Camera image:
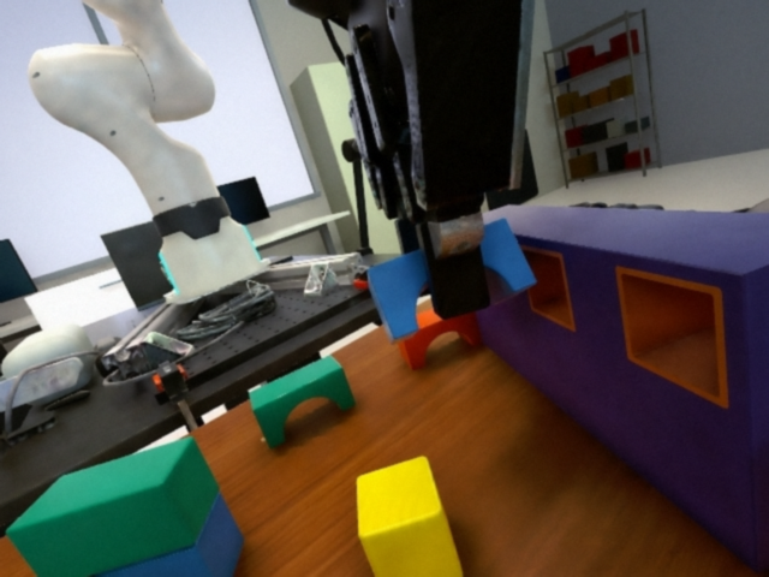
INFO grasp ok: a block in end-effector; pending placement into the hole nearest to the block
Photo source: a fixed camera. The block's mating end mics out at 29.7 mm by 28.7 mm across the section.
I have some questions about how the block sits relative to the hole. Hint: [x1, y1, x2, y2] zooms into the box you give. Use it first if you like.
[310, 80, 630, 400]
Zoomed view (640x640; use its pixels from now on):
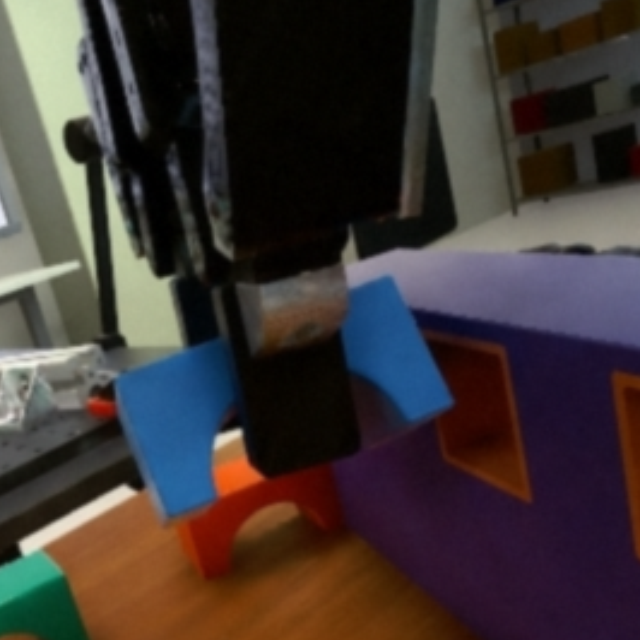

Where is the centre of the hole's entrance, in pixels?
(470, 410)

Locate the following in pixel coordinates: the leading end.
(399, 358)

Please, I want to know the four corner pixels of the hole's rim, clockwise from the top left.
(422, 336), (499, 355), (524, 492), (446, 454)

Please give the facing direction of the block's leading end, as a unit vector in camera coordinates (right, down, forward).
[0.93, -0.35, 0.10]

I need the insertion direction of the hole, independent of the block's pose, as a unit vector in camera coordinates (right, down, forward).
[0.94, -0.33, 0.10]

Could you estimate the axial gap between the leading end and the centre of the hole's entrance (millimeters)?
12.5 mm

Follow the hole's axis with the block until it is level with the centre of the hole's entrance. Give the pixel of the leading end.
(452, 340)

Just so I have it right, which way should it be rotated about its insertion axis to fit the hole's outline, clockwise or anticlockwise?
Clockwise

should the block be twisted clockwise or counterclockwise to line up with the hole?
clockwise

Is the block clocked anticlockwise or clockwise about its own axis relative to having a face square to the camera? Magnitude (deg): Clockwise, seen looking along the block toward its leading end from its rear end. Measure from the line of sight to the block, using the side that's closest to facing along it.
Anticlockwise, 8.9°

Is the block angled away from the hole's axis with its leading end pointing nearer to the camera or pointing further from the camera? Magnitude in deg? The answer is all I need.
Nearer, 0.3°

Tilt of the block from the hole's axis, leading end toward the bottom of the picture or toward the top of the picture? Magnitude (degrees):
Up, 1.5°

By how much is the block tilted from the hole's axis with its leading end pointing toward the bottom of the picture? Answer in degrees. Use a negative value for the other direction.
-1.5

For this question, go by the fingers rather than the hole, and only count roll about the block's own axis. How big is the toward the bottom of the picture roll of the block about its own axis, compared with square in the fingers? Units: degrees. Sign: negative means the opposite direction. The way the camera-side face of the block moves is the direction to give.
-25.7

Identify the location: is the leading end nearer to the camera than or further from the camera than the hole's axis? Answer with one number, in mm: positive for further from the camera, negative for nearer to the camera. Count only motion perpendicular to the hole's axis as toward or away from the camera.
-3.6

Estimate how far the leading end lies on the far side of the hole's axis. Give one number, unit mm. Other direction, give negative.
-3.6

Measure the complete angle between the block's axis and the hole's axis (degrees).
1.5°
